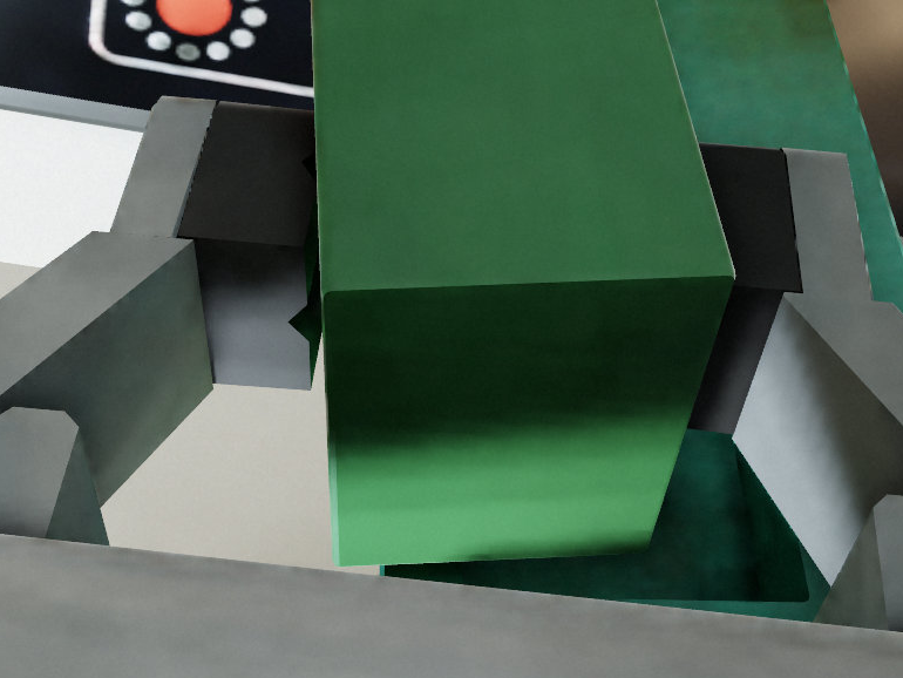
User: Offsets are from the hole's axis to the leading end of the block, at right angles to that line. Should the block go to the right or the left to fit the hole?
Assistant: It should go to the right.
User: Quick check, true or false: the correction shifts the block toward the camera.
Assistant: False
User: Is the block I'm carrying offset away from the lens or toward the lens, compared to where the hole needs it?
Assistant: It's offset toward the lens.
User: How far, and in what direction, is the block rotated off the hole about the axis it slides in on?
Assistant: 4 degrees counterclockwise
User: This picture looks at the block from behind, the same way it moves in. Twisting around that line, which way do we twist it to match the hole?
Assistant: Clockwise.
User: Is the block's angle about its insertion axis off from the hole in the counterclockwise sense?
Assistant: Yes.
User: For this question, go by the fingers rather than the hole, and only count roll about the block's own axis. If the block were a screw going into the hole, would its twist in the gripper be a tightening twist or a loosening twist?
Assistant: It would be a loosening twist of 10 degrees.
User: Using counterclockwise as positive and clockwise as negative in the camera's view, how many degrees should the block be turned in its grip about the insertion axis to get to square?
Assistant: -10°
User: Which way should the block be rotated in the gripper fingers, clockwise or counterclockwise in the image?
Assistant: Clockwise
